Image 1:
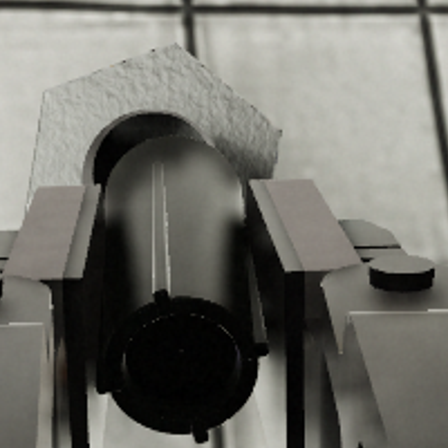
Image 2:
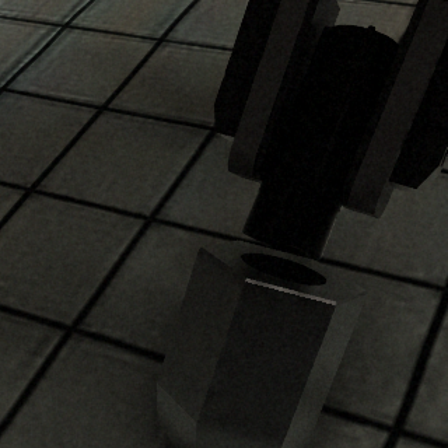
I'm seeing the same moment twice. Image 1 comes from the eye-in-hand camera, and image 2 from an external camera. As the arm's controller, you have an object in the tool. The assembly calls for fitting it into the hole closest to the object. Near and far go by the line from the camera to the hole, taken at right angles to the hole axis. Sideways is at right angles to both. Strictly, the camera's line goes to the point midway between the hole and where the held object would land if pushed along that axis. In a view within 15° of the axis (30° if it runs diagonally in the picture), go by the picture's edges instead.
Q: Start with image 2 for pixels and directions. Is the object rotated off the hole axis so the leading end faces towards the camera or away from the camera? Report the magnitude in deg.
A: 17.9 degrees towards
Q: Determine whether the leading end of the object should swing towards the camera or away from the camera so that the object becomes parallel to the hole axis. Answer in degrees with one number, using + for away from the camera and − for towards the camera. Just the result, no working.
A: +17.9
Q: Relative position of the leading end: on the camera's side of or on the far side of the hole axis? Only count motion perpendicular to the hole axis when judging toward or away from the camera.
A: far side
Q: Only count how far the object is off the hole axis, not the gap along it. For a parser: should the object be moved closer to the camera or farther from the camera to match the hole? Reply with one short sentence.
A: It should be moved closer to the camera.
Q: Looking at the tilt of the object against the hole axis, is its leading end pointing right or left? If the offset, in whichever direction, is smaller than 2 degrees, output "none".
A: left
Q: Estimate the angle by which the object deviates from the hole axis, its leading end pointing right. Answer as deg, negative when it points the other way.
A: -2.7
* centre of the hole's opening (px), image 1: (152, 179)
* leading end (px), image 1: (173, 200)
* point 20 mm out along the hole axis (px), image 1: (150, 186)
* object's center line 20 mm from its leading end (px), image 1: (176, 269)
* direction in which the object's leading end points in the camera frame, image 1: [-0.05, -0.37, 0.93]
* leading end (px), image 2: (280, 245)
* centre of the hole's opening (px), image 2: (283, 268)
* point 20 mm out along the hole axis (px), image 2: (319, 167)
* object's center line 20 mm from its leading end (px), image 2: (320, 147)
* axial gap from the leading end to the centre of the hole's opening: 0.0035 m
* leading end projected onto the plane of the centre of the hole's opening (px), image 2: (274, 262)
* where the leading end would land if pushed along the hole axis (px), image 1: (173, 198)
